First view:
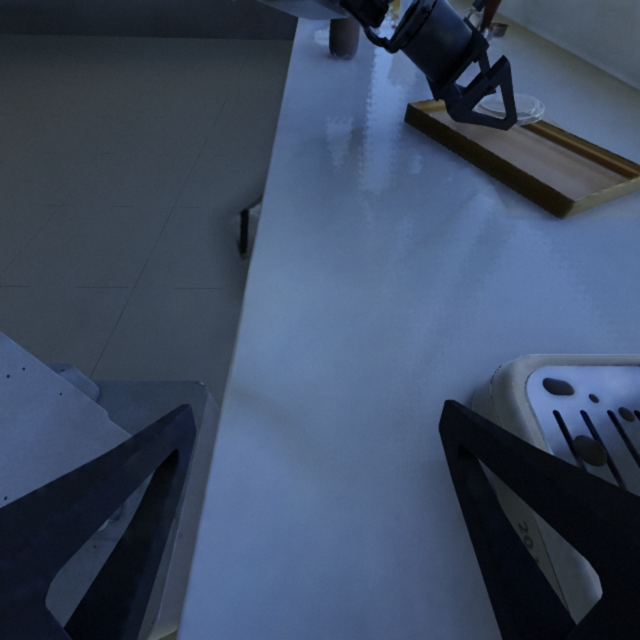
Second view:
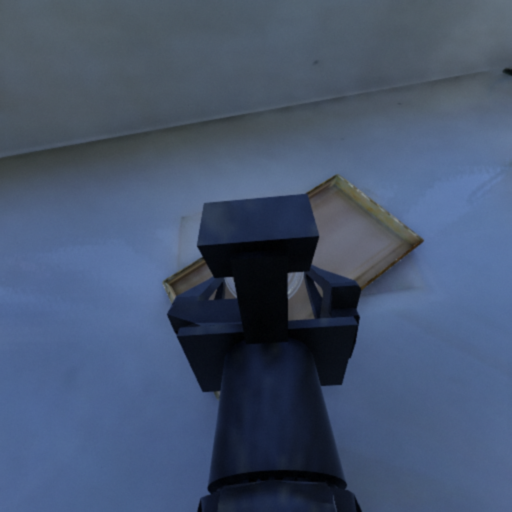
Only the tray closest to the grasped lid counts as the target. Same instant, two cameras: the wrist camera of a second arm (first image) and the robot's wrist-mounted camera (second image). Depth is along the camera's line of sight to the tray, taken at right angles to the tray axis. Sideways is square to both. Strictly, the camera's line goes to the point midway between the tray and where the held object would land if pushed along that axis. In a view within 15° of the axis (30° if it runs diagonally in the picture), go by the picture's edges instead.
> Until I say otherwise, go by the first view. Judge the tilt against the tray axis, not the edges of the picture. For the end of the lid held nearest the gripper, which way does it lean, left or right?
left
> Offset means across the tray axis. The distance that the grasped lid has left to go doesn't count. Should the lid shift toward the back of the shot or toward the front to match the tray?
Toward the front
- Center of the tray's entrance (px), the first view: (514, 134)
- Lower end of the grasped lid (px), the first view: (505, 111)
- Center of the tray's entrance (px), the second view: (292, 261)
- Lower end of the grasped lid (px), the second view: (263, 266)
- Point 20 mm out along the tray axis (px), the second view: (293, 253)
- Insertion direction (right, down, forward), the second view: [0.09, 0.43, 0.90]
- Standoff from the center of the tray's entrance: 13.4 mm
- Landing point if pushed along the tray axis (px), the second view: (263, 270)
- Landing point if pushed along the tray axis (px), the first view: (501, 123)
